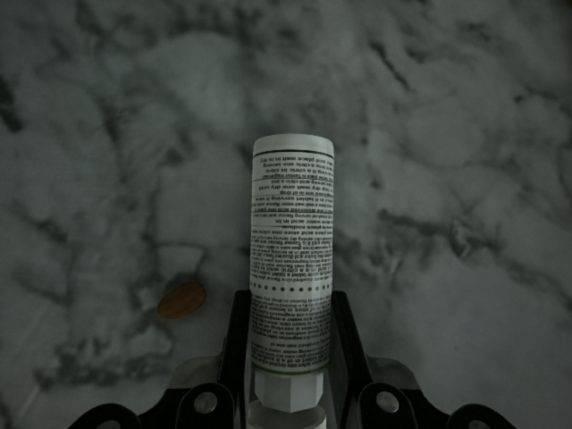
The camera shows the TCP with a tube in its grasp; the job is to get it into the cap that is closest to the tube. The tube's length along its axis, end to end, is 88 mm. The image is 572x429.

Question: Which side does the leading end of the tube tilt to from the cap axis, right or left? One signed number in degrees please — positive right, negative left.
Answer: 0
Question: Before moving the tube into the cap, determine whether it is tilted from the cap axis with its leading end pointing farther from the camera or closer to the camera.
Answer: farther
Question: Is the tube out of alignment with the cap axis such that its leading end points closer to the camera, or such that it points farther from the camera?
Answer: farther
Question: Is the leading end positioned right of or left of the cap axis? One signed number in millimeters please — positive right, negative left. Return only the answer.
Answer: +2
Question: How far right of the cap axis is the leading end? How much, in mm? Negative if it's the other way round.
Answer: +2
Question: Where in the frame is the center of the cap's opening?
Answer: (284, 412)
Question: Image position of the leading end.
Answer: (288, 393)
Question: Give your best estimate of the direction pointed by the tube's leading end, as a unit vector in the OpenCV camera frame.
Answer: [-0.02, 1.00, -0.03]
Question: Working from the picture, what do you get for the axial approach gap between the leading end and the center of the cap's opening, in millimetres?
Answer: 6
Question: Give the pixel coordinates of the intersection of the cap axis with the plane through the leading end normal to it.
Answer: (284, 393)
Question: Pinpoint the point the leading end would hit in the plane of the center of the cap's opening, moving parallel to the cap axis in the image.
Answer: (288, 411)
